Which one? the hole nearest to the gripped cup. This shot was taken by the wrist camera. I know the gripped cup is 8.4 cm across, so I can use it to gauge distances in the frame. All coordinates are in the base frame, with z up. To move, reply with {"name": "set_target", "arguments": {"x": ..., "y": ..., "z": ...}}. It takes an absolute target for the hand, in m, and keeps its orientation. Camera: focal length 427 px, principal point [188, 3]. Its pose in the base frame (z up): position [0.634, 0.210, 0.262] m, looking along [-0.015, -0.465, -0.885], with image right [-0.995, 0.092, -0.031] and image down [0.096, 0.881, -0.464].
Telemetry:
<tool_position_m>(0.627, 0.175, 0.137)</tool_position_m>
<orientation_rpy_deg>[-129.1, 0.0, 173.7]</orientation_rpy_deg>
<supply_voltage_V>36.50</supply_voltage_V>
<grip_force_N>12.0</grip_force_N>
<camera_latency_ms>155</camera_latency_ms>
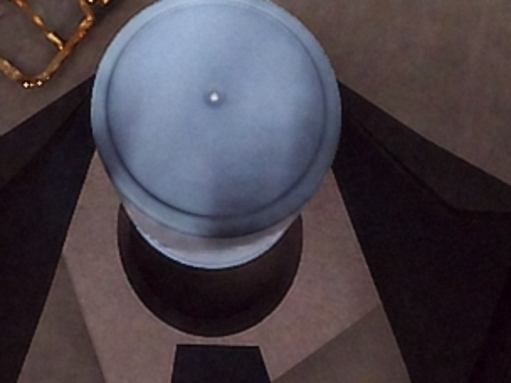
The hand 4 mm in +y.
{"name": "set_target", "arguments": {"x": 0.627, "y": 0.179, "z": 0.137}}
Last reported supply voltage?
36.50 V
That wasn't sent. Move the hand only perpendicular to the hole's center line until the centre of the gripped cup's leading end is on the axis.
{"name": "set_target", "arguments": {"x": 0.630, "y": 0.200, "z": 0.137}}
